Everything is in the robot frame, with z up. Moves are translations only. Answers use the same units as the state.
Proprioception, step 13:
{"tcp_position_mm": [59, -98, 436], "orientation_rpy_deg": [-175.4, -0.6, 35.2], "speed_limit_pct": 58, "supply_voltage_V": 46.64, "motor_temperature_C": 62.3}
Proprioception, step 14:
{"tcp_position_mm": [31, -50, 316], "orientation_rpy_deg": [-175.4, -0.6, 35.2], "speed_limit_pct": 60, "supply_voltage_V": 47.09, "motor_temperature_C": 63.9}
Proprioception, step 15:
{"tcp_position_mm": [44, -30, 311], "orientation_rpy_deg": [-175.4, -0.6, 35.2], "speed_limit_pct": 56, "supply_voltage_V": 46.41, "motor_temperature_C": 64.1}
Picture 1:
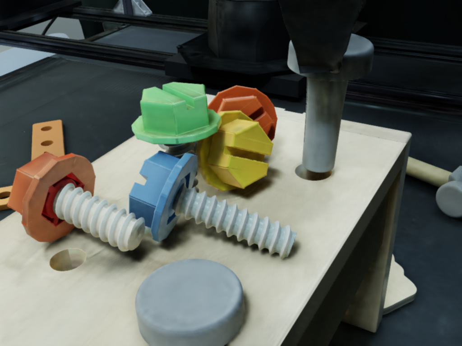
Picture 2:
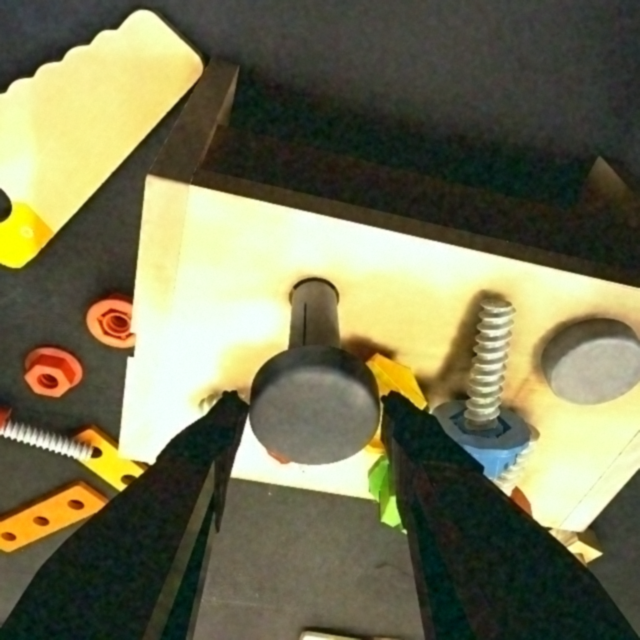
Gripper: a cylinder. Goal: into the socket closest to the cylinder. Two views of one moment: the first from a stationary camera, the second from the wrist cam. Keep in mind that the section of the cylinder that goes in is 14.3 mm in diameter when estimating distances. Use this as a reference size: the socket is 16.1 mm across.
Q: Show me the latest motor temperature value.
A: 64.1 C
